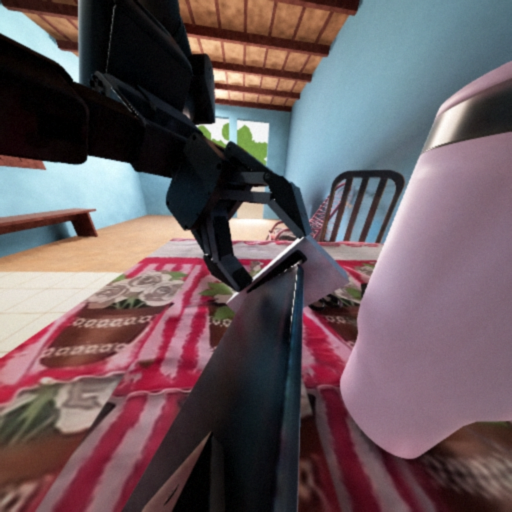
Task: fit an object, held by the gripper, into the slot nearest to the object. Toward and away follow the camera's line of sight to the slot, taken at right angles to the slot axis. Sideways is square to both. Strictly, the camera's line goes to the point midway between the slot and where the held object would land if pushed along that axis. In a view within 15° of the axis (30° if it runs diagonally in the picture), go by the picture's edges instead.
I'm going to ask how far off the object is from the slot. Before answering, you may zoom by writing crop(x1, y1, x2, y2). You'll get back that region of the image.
crop(130, 202, 440, 512)
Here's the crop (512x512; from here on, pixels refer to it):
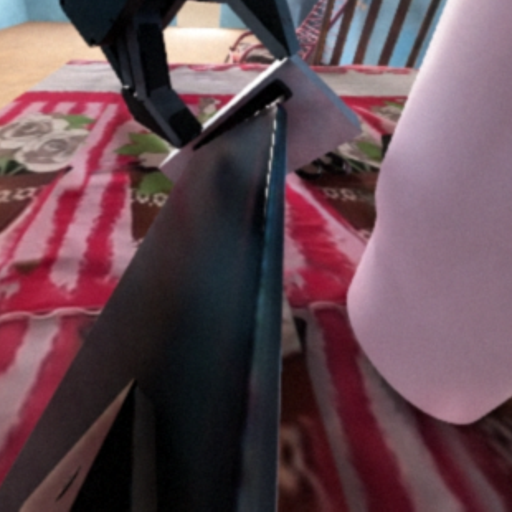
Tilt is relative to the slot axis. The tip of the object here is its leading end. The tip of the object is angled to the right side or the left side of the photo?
It is angled to the left side.
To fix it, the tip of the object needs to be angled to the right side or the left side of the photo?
It needs to be angled to the right side.
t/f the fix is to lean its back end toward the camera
false
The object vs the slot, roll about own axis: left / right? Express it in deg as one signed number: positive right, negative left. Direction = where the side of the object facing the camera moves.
6.6
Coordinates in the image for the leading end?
[236, 131]
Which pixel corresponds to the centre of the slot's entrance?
[236, 125]
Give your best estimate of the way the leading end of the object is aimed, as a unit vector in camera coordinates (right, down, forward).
[0.29, -0.36, 0.88]
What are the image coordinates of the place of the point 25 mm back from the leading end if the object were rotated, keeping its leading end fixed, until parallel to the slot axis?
[225, 153]
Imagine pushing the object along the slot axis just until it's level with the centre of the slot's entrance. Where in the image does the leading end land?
[238, 127]
